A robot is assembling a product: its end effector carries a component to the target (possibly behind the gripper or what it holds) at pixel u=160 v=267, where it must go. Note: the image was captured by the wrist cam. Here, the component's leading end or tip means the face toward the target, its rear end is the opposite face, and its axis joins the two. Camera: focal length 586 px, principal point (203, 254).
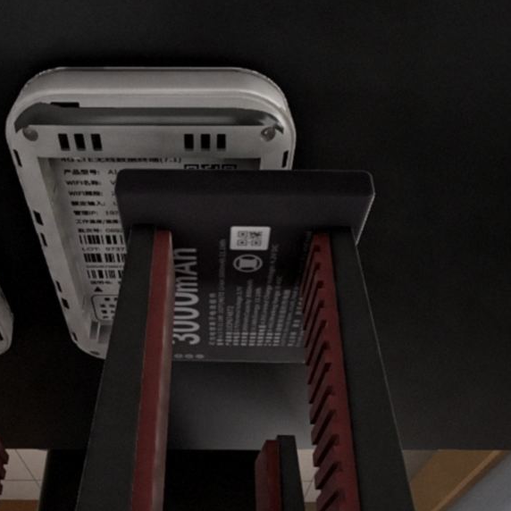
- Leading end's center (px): (236, 273)
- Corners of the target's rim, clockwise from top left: (34, 154), (267, 154), (245, 343), (89, 342)
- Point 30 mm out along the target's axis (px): (154, 367)
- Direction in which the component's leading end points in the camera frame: [0.02, -0.83, 0.56]
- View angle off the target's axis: 52°
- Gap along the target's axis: 9.7 mm
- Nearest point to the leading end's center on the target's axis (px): (158, 296)
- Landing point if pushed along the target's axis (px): (234, 243)

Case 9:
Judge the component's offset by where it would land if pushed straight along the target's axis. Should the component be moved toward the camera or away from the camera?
away from the camera

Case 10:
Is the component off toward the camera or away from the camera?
toward the camera

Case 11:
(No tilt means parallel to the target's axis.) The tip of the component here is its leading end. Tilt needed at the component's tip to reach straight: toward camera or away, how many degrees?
Away, 5°

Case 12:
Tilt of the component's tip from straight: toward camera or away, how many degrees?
Toward, 5°

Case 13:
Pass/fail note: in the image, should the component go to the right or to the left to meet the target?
To the left

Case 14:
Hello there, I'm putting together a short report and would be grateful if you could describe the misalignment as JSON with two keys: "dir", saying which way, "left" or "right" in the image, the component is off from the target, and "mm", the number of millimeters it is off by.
{"dir": "right", "mm": 19.3}

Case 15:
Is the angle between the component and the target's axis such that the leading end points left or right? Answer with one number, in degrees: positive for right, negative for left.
1

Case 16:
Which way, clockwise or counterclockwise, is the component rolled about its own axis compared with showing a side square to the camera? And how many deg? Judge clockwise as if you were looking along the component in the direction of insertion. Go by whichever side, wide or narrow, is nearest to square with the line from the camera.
Clockwise, 2°
